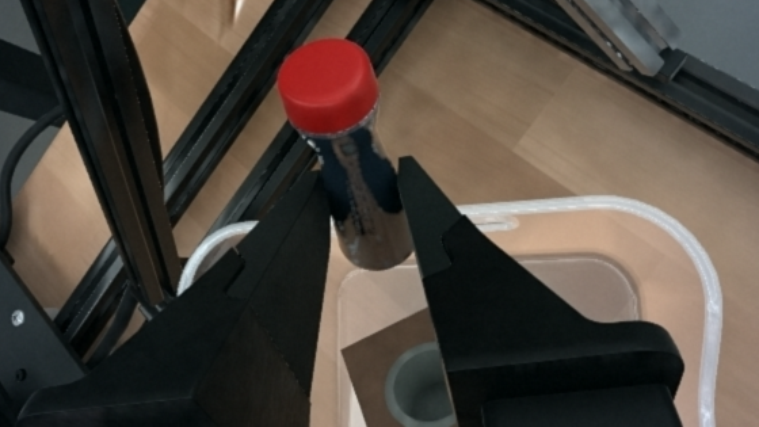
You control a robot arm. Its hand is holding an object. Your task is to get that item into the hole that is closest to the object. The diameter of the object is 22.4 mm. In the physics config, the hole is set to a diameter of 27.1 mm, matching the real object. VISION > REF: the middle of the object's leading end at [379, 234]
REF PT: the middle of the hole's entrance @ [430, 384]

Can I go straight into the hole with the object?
No. Swing the object's back end 2° left and 16° away from the camera, pivoting on its leading end. Move the object 5 mm left. Then push it straight in.
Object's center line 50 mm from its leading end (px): [337, 114]
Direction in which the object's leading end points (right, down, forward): [0.18, 0.56, 0.81]
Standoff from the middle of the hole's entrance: 75 mm
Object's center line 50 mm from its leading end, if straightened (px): [310, 82]
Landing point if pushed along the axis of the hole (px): [443, 377]
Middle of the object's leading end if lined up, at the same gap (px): [362, 243]
